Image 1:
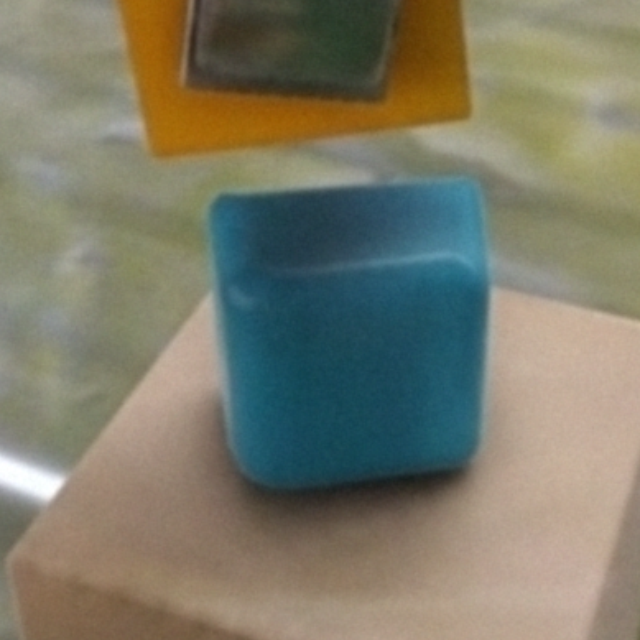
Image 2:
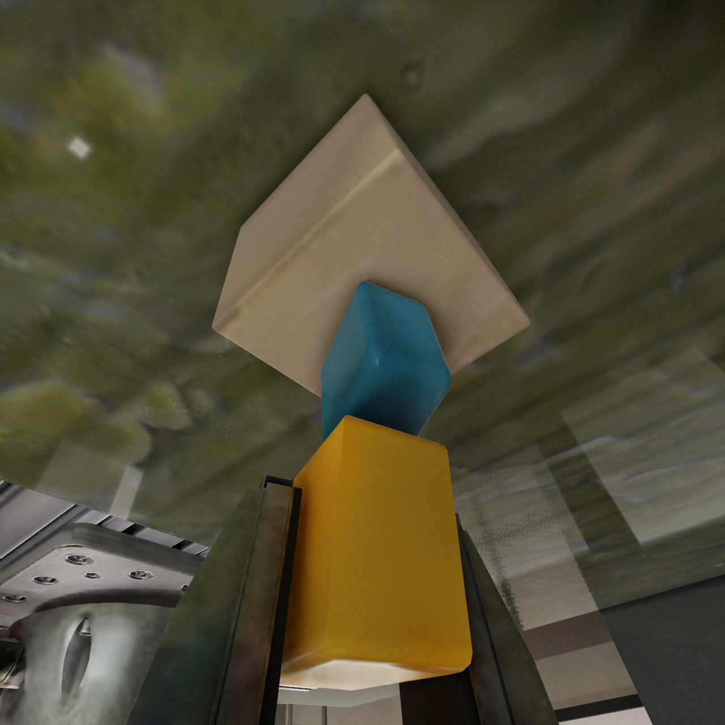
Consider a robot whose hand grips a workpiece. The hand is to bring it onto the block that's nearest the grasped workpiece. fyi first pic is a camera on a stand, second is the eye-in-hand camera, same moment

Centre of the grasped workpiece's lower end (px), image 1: (315, 104)
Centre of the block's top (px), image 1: (353, 227)
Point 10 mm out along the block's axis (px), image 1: (352, 149)
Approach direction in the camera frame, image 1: [-0.03, 0.88, 0.48]
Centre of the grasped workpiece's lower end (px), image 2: (354, 468)
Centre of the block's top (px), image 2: (389, 419)
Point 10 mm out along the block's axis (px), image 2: (397, 459)
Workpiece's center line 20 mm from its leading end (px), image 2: (347, 585)
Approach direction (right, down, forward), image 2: [-0.10, -0.67, 0.73]
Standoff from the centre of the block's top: 10.9 mm
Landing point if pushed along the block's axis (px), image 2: (349, 423)
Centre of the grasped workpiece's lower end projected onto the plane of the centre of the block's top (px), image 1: (317, 187)

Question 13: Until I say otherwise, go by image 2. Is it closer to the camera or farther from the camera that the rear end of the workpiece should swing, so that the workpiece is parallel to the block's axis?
Closer

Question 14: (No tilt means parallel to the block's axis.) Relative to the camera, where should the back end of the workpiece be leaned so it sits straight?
Toward the camera

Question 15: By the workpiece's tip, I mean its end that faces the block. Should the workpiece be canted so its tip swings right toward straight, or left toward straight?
Left

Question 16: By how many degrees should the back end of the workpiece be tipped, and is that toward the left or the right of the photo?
8°, toward the right.

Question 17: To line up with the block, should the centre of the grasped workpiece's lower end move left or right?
Right

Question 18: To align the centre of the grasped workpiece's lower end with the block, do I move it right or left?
Right

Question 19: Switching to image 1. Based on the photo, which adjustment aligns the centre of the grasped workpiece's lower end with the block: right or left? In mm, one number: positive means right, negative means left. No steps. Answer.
3.8

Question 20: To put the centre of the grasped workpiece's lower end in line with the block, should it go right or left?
Right

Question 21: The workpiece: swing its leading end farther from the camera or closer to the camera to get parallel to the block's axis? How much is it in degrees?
6 degrees farther

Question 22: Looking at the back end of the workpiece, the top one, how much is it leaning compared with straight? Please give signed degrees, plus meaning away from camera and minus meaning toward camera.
+6°
